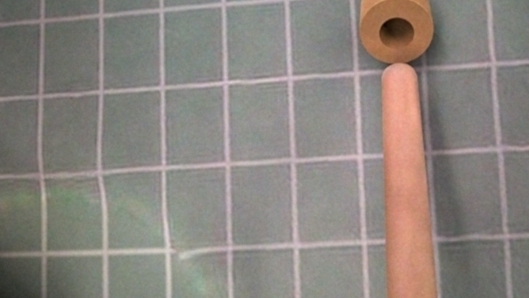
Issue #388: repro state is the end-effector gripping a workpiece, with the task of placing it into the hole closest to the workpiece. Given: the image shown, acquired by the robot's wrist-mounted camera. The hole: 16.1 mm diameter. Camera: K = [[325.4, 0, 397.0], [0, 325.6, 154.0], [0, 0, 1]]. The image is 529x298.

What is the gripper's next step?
Tilt the workpiece's rear end 6 degrees toward the viewer, pivoting on its leading end. Shift the workpiece 5.8 mm toward the viewer. Then push it straight in.
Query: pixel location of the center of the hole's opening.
[396, 33]
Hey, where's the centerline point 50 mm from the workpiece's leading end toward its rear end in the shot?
[405, 173]
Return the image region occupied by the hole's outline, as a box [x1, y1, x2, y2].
[379, 17, 414, 48]
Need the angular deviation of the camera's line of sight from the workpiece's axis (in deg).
46 degrees
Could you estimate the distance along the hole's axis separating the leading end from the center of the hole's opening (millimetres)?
19.8 mm
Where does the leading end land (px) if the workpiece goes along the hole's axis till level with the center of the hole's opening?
[397, 44]
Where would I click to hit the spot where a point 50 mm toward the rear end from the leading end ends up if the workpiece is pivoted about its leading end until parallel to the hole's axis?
[405, 165]
